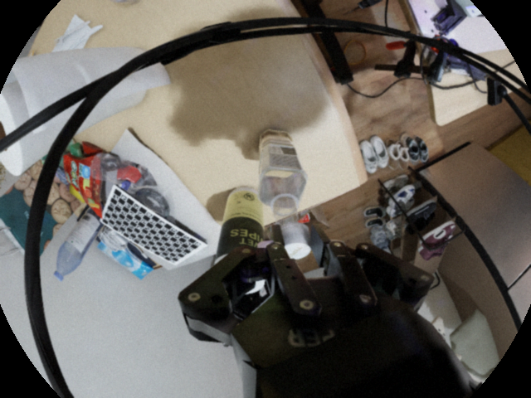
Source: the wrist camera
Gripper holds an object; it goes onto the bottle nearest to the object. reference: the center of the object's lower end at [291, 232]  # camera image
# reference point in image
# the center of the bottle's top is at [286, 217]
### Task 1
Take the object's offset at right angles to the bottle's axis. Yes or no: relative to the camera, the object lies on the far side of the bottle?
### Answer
No
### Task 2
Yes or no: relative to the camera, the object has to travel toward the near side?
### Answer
No
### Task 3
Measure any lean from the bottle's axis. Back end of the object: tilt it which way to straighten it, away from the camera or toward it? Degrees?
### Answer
Toward the camera, 7°
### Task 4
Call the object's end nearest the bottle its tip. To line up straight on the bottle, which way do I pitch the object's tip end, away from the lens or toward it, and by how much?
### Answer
Away from the lens, 7°
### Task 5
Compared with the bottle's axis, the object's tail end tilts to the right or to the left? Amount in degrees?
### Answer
0°
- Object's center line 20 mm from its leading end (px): [294, 250]
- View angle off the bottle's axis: 42°
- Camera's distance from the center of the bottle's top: 20.6 cm
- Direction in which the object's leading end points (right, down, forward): [-0.04, -0.69, 0.72]
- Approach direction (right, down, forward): [-0.01, -0.60, 0.80]
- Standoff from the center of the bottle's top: 25.7 mm
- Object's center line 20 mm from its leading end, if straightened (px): [294, 249]
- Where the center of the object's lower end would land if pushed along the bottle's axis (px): [288, 214]
